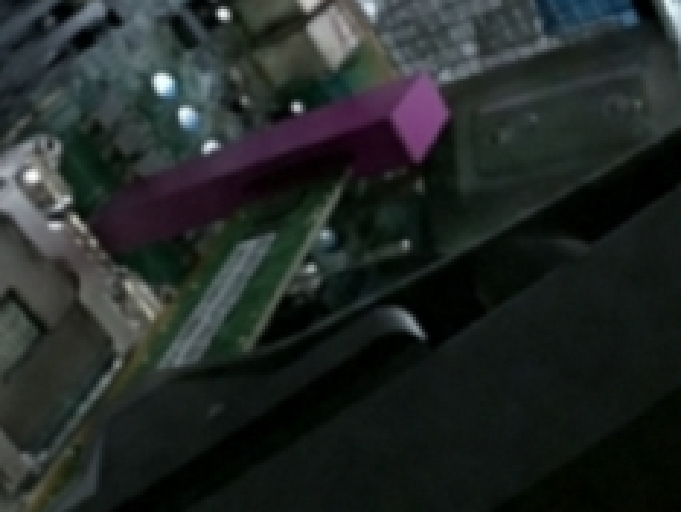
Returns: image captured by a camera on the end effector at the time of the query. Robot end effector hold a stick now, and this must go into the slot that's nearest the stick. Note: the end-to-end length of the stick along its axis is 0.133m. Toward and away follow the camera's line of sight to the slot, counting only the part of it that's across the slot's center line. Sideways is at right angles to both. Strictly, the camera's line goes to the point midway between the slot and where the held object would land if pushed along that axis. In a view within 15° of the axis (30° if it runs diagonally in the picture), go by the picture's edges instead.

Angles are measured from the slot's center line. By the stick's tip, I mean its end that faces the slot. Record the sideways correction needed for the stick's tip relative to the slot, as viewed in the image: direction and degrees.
Right, 3°

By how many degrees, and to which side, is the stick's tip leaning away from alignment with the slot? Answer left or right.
3 degrees, left

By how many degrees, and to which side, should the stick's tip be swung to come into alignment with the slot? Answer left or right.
3 degrees, right

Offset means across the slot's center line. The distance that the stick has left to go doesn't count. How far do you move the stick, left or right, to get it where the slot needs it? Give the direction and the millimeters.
1.6 mm left

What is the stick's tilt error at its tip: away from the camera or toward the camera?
The tip is off by 6° away from the camera.
